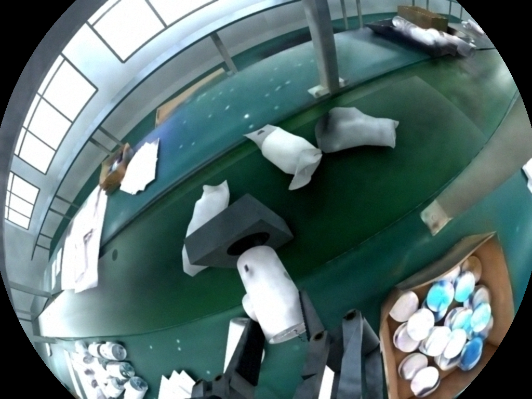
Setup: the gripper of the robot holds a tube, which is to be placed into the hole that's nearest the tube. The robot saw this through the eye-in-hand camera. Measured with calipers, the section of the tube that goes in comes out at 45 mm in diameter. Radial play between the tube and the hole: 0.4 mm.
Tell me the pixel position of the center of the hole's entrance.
(248, 244)

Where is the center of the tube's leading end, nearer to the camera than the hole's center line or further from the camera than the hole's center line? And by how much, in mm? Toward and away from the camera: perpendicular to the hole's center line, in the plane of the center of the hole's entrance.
Unclear from this view: probably between 7 mm nearer and 8 mm further. I'd look again from closer, or from another side.

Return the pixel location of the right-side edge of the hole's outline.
(266, 236)

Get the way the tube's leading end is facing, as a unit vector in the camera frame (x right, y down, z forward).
[-0.37, -0.50, 0.79]

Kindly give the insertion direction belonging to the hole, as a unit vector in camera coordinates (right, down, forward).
[-0.42, -0.76, 0.50]

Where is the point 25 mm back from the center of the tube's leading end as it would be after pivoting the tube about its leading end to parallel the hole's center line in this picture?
(265, 278)

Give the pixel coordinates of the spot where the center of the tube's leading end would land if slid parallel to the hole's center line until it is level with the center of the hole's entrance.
(249, 244)

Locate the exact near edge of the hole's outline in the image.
(245, 237)

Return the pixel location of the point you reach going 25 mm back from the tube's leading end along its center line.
(264, 276)

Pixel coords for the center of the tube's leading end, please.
(255, 258)

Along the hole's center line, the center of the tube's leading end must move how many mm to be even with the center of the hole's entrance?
19 mm

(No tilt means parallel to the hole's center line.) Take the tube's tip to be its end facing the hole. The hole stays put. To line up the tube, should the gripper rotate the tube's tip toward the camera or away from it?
Rotate the tip 22.8° toward the camera.

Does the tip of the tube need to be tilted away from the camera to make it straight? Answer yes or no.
no

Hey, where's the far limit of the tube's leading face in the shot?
(260, 268)

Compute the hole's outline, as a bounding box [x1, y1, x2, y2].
[229, 234, 266, 254]
